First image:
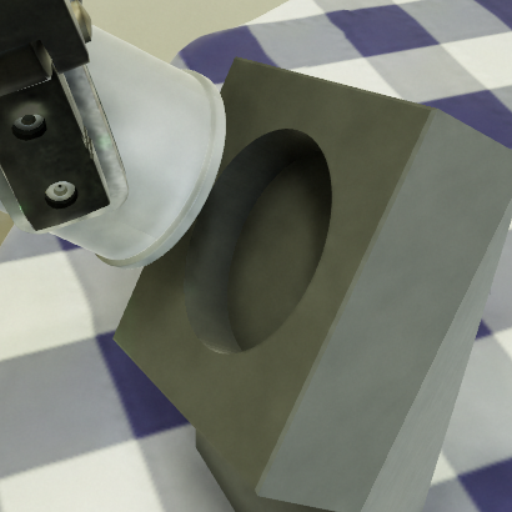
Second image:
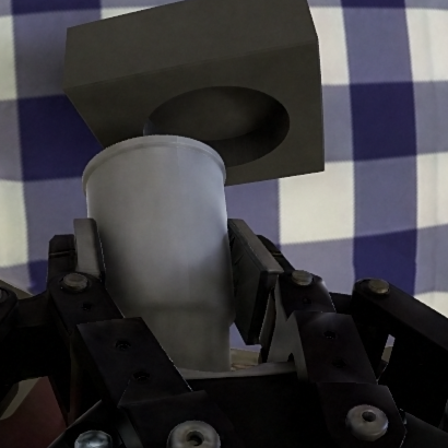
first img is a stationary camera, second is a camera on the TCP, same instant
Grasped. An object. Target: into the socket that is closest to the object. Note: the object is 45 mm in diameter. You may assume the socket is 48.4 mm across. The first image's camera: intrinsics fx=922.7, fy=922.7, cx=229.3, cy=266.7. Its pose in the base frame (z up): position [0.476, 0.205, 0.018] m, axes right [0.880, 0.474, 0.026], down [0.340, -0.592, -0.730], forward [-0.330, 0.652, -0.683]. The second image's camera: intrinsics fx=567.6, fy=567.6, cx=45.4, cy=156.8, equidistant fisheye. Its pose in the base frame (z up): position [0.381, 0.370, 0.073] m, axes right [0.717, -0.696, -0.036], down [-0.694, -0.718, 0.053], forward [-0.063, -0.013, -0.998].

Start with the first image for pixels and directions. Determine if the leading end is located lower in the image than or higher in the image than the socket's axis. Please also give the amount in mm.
6.0 mm higher
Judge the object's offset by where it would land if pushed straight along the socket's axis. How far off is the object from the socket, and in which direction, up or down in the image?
6.0 mm up
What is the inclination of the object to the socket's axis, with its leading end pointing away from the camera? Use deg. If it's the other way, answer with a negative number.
5
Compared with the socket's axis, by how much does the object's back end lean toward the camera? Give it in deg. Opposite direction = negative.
5
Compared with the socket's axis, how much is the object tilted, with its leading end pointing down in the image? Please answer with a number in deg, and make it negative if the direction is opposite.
3
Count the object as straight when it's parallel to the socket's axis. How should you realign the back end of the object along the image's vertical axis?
Tilt it down
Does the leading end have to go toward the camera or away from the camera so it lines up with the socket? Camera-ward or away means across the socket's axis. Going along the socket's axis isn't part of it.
toward
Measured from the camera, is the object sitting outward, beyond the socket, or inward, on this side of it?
Outward
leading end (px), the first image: (155, 170)
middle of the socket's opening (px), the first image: (251, 239)
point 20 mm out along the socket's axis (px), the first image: (170, 208)
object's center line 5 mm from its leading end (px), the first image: (137, 161)
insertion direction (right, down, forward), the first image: [0.79, 0.29, 0.53]
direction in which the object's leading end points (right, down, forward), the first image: [0.73, 0.31, 0.61]
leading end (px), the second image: (153, 178)
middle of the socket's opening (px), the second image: (217, 131)
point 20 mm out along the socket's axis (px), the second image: (221, 186)
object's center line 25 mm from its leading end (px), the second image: (159, 250)
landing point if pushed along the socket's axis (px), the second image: (152, 135)
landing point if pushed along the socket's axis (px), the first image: (215, 195)
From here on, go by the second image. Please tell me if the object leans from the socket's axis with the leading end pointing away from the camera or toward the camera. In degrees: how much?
4° away
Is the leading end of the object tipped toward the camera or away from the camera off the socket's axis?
away
